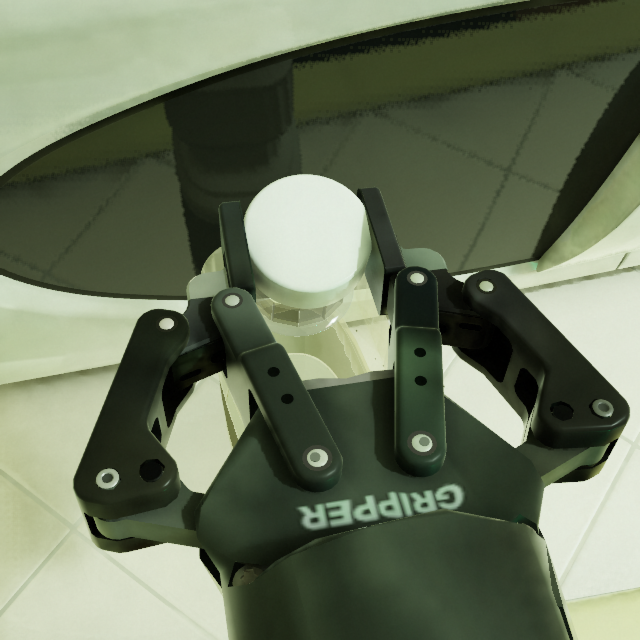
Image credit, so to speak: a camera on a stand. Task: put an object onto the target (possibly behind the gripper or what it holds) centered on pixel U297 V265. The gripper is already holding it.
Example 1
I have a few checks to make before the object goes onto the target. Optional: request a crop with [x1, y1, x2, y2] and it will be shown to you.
[200, 200, 400, 400]
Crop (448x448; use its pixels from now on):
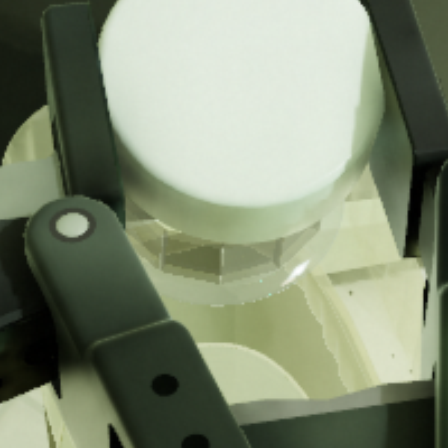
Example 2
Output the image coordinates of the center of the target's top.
[217, 146]
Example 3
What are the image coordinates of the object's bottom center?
[234, 111]
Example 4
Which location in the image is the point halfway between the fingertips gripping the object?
[220, 32]
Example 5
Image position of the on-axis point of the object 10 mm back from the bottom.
[240, 80]
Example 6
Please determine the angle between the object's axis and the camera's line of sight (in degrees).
26°
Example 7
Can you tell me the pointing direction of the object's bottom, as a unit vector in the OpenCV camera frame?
[-0.10, 0.35, 0.93]
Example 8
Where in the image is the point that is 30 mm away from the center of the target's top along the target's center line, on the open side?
[226, 22]
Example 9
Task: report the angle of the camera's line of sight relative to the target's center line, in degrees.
33°
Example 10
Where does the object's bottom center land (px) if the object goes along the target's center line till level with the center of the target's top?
[232, 145]
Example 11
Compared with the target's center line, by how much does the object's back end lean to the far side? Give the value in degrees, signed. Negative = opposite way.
-9
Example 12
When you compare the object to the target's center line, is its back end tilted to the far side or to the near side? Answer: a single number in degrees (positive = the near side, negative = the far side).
+9
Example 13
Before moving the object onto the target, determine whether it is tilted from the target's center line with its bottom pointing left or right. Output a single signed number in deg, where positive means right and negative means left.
-3
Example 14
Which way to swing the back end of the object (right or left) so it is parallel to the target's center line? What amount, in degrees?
Left, 3°
